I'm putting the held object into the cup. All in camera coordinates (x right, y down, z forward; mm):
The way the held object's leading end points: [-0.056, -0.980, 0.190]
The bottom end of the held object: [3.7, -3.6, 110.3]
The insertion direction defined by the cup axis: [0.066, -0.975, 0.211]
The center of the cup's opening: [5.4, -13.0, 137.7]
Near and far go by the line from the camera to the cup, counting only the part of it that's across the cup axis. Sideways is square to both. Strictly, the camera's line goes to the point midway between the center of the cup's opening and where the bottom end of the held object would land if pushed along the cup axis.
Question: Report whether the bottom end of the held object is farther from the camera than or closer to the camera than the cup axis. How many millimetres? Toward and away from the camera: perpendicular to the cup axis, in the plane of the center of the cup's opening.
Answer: closer, 24.9 mm
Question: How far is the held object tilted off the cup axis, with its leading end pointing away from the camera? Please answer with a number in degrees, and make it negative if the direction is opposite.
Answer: -1
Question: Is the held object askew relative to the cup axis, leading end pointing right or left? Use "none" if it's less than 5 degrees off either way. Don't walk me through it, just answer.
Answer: left
